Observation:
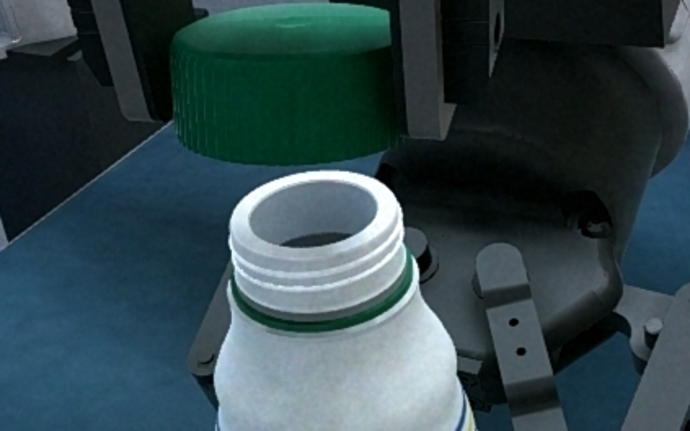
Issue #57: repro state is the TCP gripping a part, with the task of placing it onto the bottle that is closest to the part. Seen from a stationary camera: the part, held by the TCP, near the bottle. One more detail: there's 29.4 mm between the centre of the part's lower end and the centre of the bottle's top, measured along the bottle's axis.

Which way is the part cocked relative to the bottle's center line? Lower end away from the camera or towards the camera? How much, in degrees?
towards, 8.7 deg
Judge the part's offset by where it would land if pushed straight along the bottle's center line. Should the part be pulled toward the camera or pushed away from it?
pushed
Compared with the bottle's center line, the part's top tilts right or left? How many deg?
right, 5.3 deg
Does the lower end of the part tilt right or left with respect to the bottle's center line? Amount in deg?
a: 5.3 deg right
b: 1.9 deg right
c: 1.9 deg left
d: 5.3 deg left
d
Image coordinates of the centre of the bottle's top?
[312, 211]
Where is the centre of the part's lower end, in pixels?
[296, 125]
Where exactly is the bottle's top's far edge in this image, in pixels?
[306, 170]
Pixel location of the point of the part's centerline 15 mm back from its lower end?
[292, 39]
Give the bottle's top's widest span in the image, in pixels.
170 px
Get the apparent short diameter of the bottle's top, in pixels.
87 px
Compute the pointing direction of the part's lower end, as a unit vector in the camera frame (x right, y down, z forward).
[0.06, 0.92, 0.39]
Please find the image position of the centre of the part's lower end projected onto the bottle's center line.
[294, 78]
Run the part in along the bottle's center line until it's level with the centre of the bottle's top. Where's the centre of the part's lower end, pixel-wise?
[316, 266]
